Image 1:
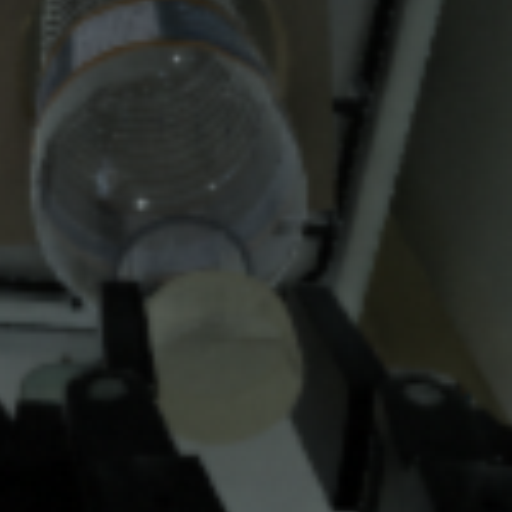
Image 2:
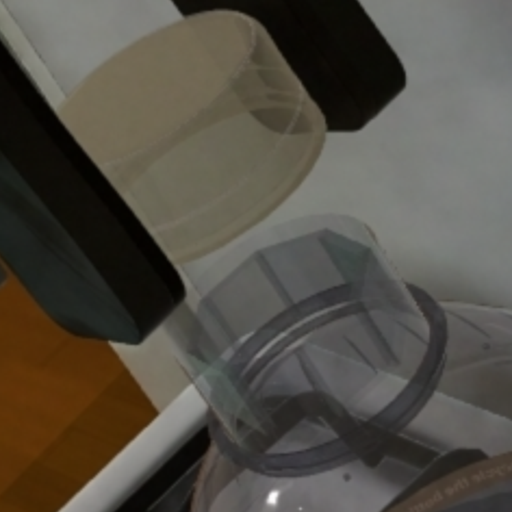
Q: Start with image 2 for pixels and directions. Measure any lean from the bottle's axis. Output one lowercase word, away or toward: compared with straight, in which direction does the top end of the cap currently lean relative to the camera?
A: away
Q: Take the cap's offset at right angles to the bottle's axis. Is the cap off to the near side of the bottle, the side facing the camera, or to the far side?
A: far
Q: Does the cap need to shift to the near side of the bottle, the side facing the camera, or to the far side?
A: near
